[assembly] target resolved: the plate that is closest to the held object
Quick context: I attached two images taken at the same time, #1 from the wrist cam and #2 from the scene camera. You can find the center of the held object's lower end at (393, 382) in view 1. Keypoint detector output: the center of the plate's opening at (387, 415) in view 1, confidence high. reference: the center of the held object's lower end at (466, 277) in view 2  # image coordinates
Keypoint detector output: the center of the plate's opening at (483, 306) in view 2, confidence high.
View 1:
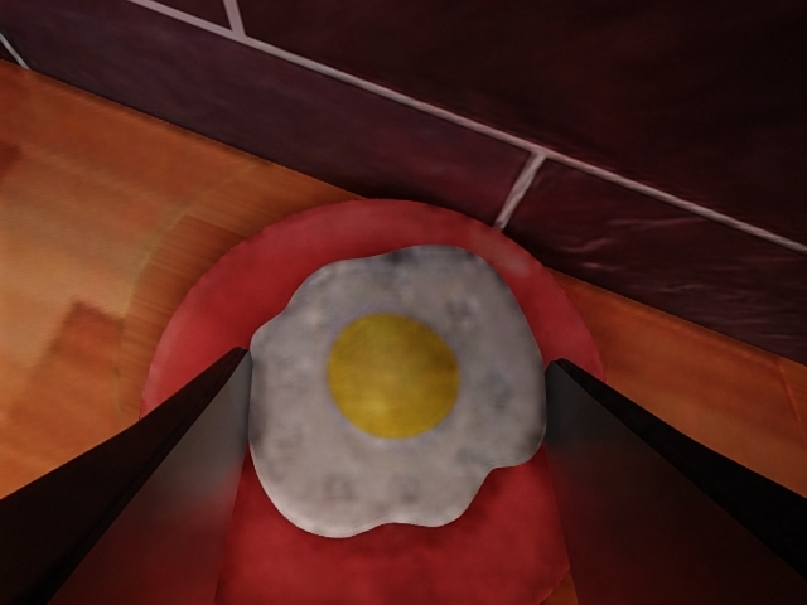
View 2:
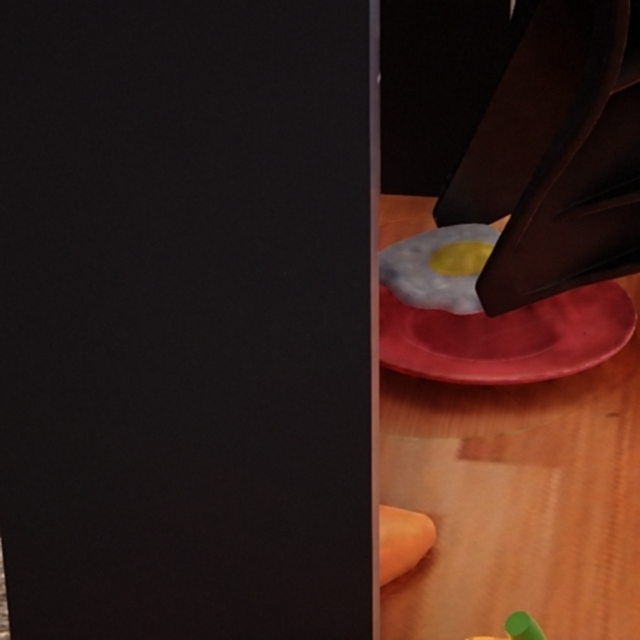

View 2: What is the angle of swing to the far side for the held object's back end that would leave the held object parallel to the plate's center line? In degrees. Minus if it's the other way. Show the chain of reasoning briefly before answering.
If it were straight, the held object would be seen about 64° from end-on
It's seen about 64° from end-on
Its back end leans 64 - 64 = 0°
Answer: 0

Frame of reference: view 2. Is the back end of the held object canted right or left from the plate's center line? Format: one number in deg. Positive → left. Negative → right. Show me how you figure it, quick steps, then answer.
Leading end at (466, 277)
10 mm back along its center line: (464, 248)
If it were straight, that would be at (466, 247)
The difference has a component of 2.5 px left
At about 3.25 px/mm, that's 2.5 / 3.25 = 0.8 mm
Its back end leans asin(0.8 / 10) = 5° that way, so its leading end points right
Answer: 5
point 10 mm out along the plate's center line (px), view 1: (389, 411)
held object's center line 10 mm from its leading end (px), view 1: (397, 370)
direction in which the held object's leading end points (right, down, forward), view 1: [-0.08, 0.33, 0.94]
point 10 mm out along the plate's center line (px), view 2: (483, 277)
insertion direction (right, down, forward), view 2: [0.02, 0.89, 0.45]
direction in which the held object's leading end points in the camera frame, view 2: [0.09, 0.89, 0.45]
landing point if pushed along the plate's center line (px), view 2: (465, 307)
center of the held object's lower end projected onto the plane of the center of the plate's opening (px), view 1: (391, 389)

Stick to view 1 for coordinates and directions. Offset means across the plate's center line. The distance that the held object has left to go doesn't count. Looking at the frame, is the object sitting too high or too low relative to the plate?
Too high

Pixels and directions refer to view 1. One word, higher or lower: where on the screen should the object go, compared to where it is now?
lower
